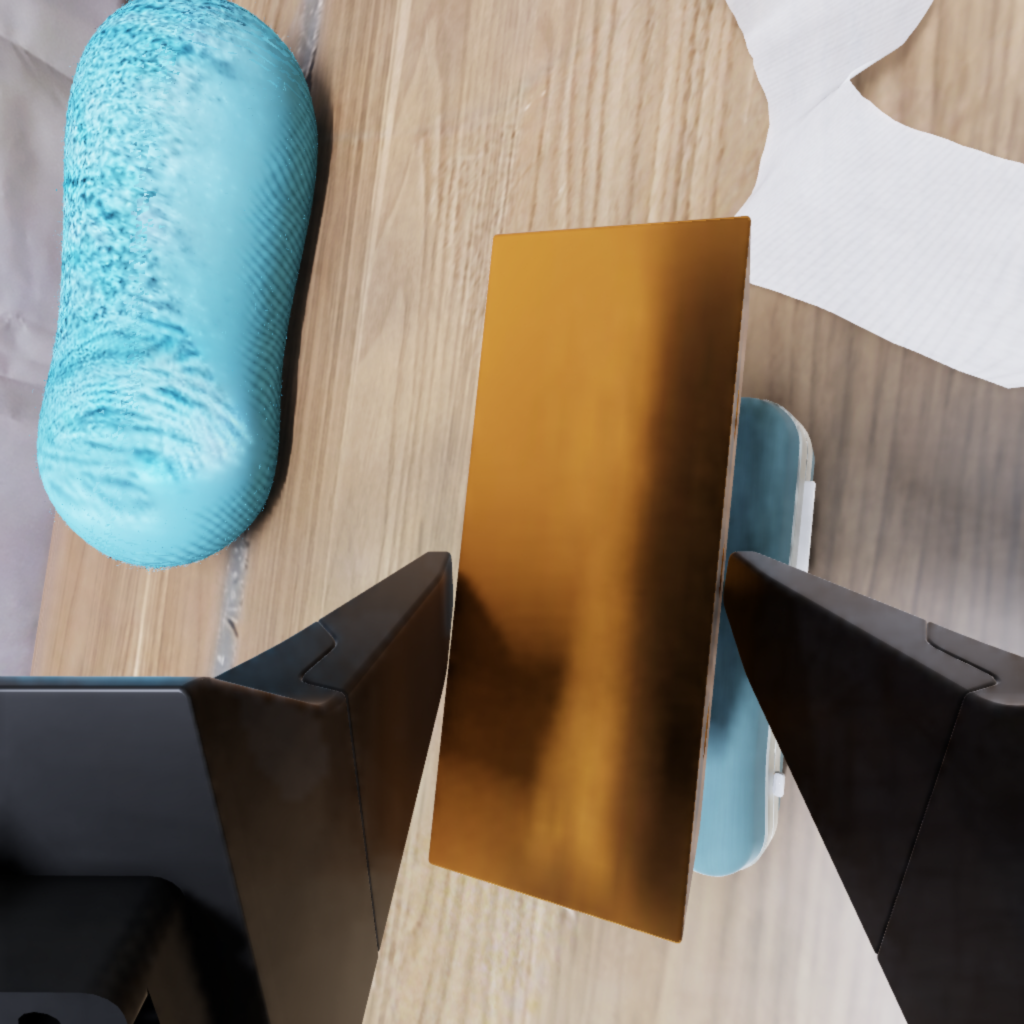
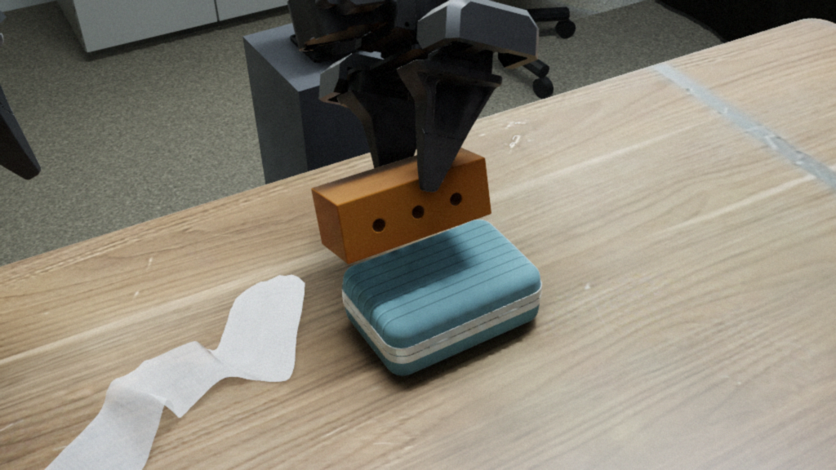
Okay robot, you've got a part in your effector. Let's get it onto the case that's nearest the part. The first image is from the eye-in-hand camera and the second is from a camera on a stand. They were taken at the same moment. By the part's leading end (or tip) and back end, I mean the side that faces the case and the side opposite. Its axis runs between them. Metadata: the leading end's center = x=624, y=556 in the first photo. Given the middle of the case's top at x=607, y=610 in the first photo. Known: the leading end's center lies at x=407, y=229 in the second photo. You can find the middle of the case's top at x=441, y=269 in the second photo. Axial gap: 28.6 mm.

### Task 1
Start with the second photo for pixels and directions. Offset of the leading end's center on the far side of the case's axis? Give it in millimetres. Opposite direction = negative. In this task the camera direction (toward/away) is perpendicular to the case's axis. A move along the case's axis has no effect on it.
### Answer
7.3
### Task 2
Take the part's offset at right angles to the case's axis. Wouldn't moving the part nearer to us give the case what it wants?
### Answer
Yes
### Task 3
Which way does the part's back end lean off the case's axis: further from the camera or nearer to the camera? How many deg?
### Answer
14.1° further
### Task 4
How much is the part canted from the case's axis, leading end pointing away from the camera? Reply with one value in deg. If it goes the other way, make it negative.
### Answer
-14.1
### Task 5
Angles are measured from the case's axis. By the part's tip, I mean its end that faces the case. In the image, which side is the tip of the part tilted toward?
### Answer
Right
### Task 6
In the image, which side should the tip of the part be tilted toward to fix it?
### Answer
Left
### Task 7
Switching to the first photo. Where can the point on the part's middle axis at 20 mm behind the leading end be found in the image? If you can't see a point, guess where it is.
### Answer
x=604, y=558
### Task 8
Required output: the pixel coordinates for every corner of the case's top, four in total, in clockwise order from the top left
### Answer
x=522, y=413, x=766, y=406, x=720, y=871, x=481, y=774
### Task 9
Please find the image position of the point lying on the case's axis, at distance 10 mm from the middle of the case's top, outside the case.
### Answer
x=589, y=612
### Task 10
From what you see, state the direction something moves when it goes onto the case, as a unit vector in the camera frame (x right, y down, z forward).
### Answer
[0.58, 0.10, 0.81]
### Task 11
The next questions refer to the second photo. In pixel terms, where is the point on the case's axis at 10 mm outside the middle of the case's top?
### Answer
x=441, y=257
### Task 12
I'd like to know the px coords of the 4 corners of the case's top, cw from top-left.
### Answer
x=344, y=267, x=481, y=216, x=539, y=271, x=395, y=330
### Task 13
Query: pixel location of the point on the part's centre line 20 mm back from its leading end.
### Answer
x=402, y=200
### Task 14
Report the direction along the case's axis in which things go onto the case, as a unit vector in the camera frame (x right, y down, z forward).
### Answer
[0.03, 0.79, 0.62]
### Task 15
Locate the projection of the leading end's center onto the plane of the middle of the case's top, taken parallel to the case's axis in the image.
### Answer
x=408, y=263
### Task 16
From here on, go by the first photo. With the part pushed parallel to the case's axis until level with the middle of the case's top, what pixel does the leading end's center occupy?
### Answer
x=674, y=561
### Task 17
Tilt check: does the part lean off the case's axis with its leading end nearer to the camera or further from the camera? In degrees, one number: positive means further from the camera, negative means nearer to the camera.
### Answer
15.0
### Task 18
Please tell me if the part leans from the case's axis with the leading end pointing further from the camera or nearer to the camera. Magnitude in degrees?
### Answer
15.0° further
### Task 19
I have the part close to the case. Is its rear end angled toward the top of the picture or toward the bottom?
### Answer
Bottom
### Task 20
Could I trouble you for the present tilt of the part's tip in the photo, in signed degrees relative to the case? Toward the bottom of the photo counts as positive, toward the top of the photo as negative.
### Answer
-3.4°
